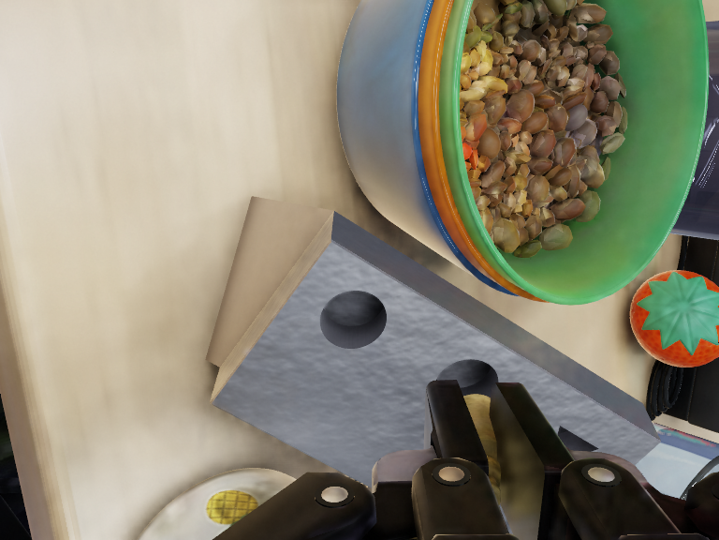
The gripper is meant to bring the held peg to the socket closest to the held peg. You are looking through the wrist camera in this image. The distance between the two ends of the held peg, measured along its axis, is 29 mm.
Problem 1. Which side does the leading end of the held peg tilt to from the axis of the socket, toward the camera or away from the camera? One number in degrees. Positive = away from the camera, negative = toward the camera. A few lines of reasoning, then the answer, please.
Leading end at [471, 415]
10 mm back along its center line: [473, 444]
If it were straight, that would be at [476, 444]
The difference has a component of 0.7 px toward the camera
At about 3.57 px/mm, that's 0.7 / 3.57 = 0.2 mm
Its tail end leans asin(0.2 / 10) = 1° that way, so its leading end points away from the camera
Answer: 1

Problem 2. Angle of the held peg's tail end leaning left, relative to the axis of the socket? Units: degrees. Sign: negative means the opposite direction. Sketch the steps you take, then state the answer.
Leading end at [471, 415]
10 mm back along its center line: [473, 444]
If it were straight, that would be at [476, 444]
The difference has a component of 2.6 px left
At about 4.65 px/mm, that's 2.6 / 4.65 = 0.6 mm
Its tail end leans asin(0.6 / 10) = 3° that way, so its leading end points right
Answer: 3

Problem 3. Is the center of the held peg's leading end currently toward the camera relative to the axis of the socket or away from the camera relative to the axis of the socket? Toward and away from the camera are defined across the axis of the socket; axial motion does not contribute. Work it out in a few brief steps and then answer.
Leading end at [471, 415], socket at [466, 386]
Gap along the axis ≈ 22.1 mm
Pushed straight in, it lands at [461, 359]
Its miss has a component of 27.5 px toward the camera
Scale that way ≈ 3.19 px/mm
Offset = 27.5 / 3.19 = 8.6 mm
Answer: Toward

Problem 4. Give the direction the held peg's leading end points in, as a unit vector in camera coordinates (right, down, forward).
[0.07, -0.47, 0.88]

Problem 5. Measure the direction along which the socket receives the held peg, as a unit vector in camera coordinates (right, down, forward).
[0.01, -0.47, 0.88]

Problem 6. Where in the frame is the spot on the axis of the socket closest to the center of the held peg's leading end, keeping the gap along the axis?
[476, 444]
